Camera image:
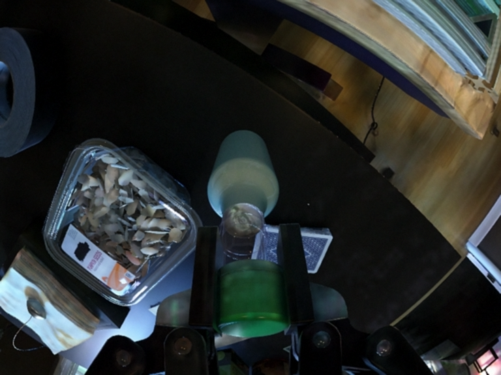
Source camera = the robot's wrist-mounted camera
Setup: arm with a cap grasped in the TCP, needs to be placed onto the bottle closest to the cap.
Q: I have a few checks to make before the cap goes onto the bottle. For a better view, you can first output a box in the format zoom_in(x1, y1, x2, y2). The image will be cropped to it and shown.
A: zoom_in(170, 190, 350, 370)
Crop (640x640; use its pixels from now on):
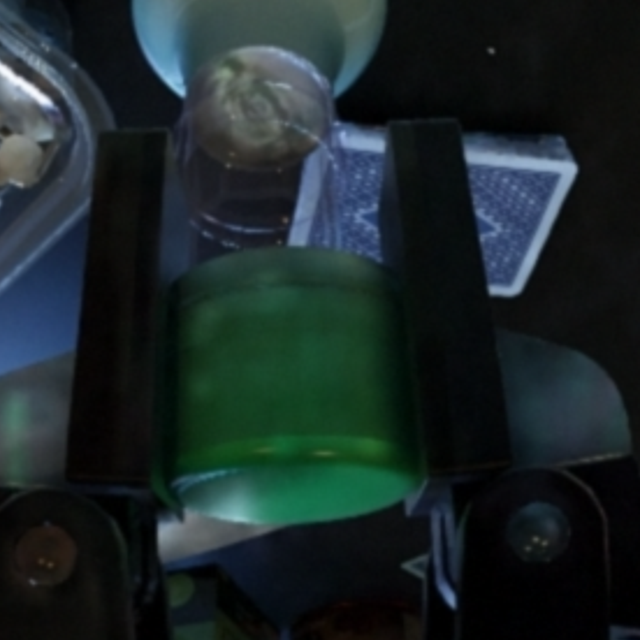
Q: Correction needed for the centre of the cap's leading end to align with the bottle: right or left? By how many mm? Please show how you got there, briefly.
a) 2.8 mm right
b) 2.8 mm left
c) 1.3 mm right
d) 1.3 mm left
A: Leading end at (286, 307), bottle at (259, 251)
Gap along the axis ≈ 14.7 mm
Pushed straight on, it lands at (282, 218)
Its miss has a component of 23.7 px right
Scale that way ≈ 8.46 px/mm
Offset = 23.7 / 8.46 = 2.8 mm
=> b
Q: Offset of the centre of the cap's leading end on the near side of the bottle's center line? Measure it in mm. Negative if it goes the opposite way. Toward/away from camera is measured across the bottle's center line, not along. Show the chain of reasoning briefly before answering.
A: Leading end at (286, 307), bottle at (259, 251)
Gap along the axis ≈ 14.7 mm
Pushed straight on, it lands at (282, 218)
Its miss has a component of 32.8 px to the near side
Scale that way ≈ 6.32 px/mm
Offset = 32.8 / 6.32 = 5.2 mm
=> 5.2
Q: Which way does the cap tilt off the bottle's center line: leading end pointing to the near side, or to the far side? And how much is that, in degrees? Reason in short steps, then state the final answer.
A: If it were straight, the cap would be seen about 46° from end-on
It's seen about 62° from end-on
Its tail end leans 62 - 46 = 16° to the far side, so its leading end points to the near side
=> 16° to the near side
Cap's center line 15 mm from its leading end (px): (291, 442)
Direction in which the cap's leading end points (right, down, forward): [-0.03, -0.66, 0.75]
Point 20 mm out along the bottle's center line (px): (260, 378)
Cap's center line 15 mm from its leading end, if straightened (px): (290, 421)
